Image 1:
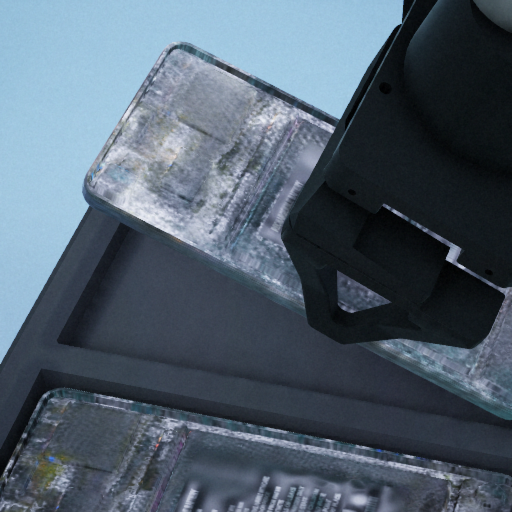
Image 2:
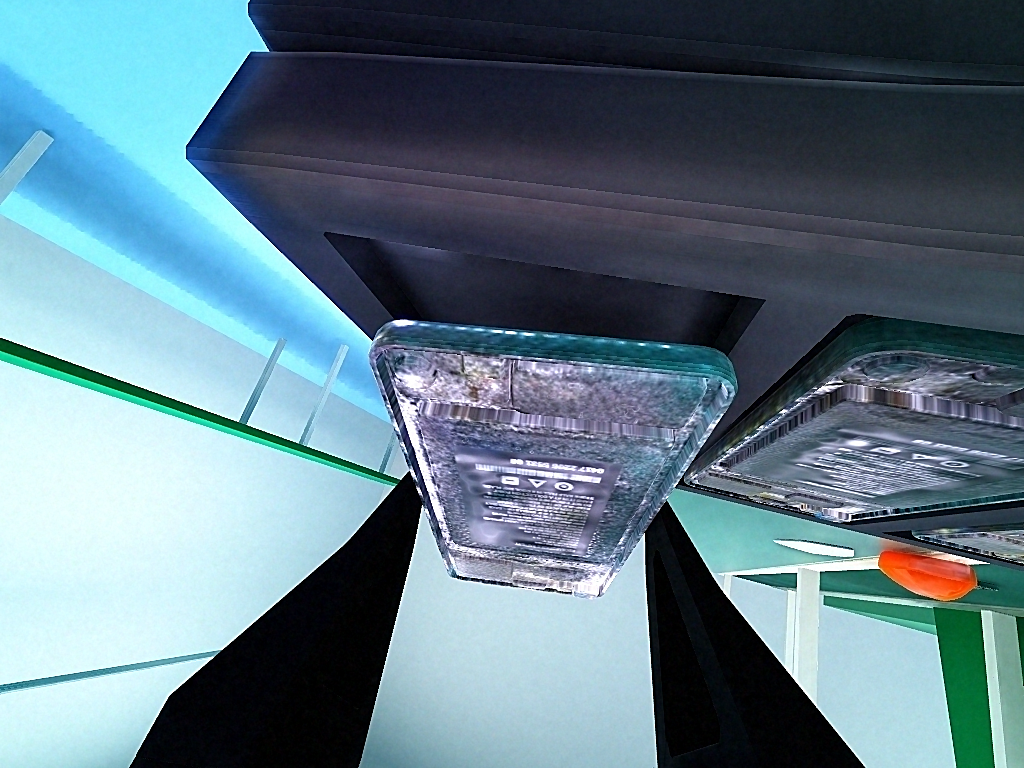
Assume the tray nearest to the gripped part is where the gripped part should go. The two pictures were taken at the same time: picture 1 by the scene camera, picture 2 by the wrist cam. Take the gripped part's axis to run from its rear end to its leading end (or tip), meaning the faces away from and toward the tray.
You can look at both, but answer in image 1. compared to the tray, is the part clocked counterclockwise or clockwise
clockwise

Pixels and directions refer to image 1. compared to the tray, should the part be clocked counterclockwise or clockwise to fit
counterclockwise

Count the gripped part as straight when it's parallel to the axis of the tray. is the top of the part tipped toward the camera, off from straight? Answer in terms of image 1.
yes

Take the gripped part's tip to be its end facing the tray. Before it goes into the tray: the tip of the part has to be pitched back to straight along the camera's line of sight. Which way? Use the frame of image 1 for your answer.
Toward the lens

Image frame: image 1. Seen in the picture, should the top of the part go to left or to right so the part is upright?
left
